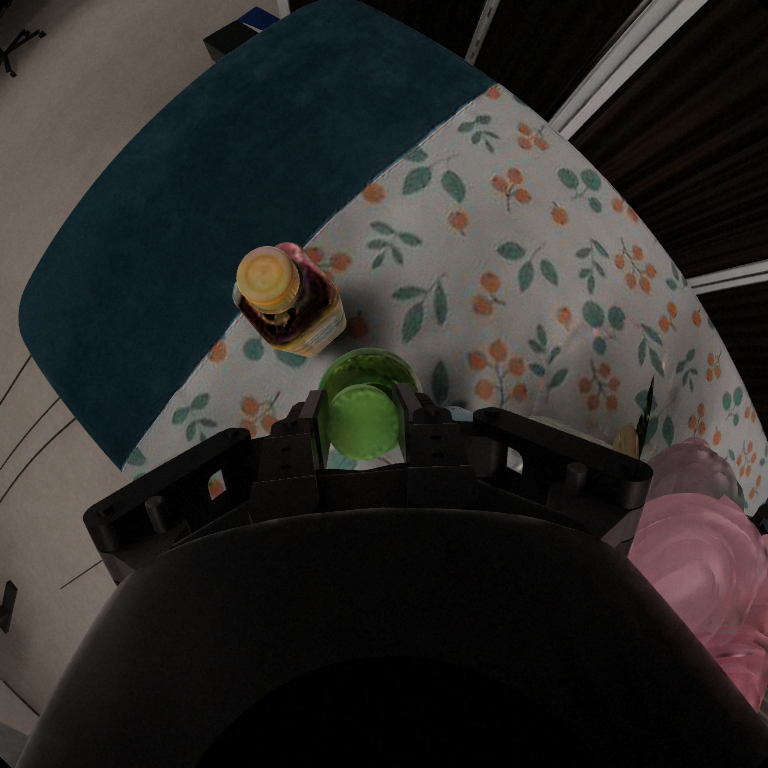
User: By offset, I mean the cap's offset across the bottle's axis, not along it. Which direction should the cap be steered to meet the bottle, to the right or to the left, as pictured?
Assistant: It should be steered to the right.

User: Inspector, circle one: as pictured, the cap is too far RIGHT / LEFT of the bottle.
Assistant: Left

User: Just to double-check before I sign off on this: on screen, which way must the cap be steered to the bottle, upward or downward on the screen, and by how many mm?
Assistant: Upward, 1 mm

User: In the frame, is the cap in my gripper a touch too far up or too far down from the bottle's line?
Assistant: down

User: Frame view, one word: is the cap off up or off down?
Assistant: down
